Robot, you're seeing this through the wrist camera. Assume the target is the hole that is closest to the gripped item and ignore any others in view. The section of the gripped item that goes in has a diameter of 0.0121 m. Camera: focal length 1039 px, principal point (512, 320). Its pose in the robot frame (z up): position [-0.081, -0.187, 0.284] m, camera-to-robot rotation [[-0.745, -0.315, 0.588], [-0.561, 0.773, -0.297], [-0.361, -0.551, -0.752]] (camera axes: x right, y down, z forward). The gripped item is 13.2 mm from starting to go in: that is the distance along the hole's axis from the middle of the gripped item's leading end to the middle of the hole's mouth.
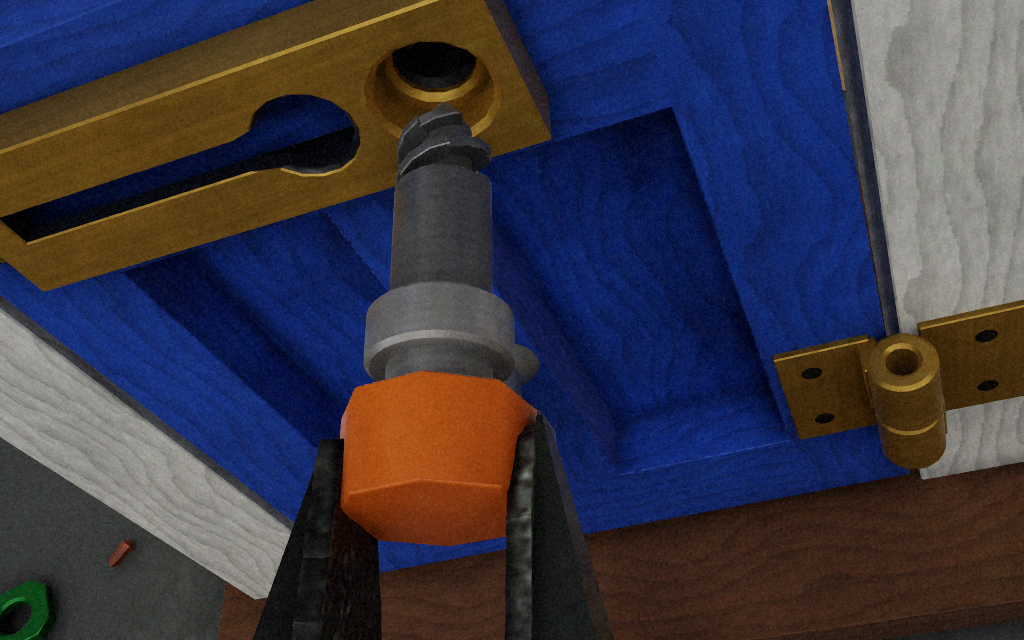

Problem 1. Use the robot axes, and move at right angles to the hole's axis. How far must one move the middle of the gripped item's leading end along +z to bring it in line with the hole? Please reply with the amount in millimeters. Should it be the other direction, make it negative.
-7.8
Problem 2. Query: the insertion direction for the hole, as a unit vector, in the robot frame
[0.62, -0.78, 0.00]
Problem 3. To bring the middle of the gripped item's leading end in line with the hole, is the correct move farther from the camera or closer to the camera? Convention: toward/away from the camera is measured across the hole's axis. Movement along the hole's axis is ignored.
Farther
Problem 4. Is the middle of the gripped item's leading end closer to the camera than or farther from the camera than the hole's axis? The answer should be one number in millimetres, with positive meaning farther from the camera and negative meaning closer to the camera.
-9.5
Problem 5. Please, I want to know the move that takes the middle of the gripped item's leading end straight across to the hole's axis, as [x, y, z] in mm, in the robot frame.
[4.4, 3.5, -7.8]
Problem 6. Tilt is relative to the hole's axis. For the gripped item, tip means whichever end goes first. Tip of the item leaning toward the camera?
Yes
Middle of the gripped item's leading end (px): (445, 106)
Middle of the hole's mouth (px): (433, 94)
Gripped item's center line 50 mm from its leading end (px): (437, 469)
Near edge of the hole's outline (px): (434, 43)
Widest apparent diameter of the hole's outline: 124 px
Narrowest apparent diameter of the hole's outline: 95 px
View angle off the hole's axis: 41°
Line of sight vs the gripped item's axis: 49°
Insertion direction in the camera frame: [-0.02, -0.80, 0.60]
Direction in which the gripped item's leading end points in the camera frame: [-0.01, -0.87, 0.48]
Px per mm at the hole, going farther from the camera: 5.3
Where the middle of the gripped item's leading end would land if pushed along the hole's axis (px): (446, 41)
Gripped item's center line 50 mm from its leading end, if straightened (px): (437, 441)
